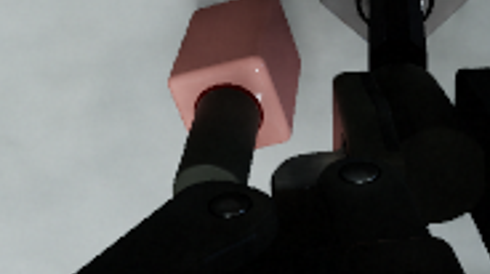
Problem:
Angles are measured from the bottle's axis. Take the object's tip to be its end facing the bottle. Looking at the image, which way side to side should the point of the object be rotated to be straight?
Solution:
Right
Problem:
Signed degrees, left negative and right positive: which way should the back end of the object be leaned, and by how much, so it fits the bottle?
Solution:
-8.8°
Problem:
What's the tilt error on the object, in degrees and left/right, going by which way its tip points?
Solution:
8.8° left
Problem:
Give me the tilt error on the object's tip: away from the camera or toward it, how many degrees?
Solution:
Away from the camera, 11.1°
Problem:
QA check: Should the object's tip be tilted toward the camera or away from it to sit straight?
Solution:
The tip should be tilted 11.1° toward the camera.
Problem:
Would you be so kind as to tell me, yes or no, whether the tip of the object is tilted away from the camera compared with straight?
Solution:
Yes
